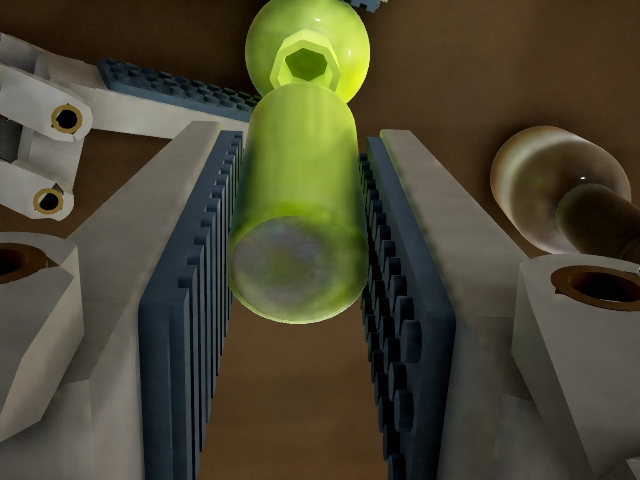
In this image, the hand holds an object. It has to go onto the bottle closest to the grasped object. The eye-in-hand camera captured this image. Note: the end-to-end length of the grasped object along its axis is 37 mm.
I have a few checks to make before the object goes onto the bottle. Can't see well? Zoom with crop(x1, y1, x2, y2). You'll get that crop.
crop(140, 0, 450, 310)
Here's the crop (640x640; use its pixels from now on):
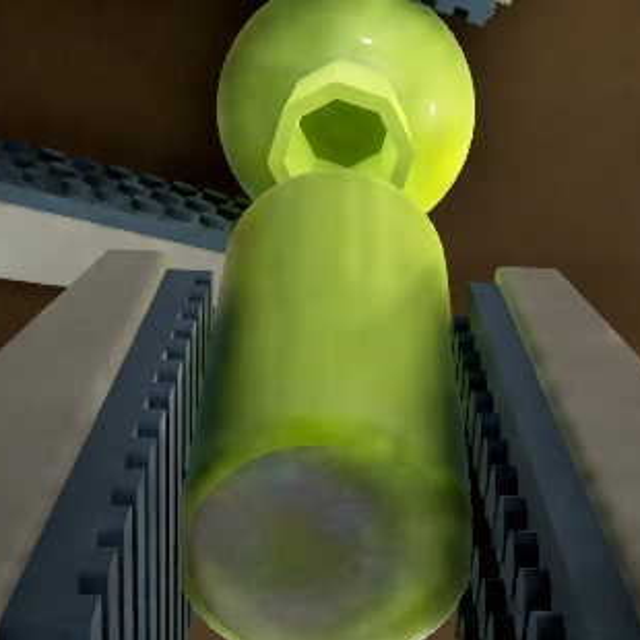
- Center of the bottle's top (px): (341, 157)
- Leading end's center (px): (335, 269)
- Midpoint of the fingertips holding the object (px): (327, 418)
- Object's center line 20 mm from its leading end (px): (329, 405)
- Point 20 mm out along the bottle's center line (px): (339, 187)
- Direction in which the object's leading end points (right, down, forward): [0.00, -0.57, 0.82]

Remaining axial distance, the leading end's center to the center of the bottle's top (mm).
Hard to tell when looking along the axis: probably 16 to 31 mm. A side view would settle it.
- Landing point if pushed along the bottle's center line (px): (337, 226)
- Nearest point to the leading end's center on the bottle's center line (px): (338, 188)

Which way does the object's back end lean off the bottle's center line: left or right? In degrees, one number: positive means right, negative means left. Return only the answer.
-1

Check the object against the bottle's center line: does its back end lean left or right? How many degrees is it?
1 deg left

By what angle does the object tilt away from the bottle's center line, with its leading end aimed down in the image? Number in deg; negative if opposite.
-16

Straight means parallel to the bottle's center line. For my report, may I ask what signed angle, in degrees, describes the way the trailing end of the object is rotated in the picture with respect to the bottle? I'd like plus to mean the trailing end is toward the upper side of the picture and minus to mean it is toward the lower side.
-16°

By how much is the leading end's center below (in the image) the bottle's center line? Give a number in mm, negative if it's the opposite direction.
+6.1

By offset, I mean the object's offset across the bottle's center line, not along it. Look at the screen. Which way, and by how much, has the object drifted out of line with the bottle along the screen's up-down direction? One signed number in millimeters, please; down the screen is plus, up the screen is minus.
+6.1 mm
